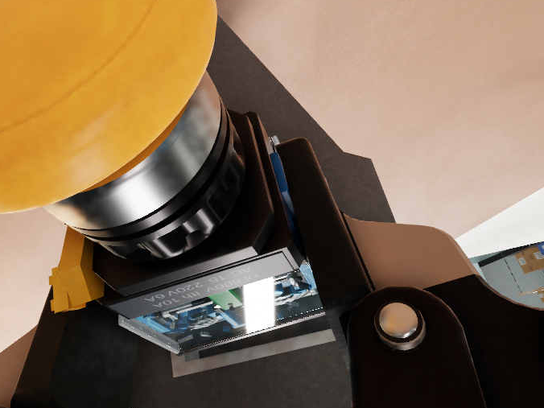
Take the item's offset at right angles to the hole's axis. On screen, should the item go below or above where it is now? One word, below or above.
above

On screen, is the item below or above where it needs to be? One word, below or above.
below

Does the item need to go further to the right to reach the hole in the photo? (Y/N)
Y

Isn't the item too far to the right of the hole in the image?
No

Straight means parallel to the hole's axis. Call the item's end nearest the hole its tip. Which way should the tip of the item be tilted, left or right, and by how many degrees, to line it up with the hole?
Left, 13 degrees

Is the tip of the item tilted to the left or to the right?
The tip is tilted to the right.

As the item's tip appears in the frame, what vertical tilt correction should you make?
Tip tilted up

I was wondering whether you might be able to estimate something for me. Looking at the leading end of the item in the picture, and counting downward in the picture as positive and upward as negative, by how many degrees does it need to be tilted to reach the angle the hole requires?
-10°
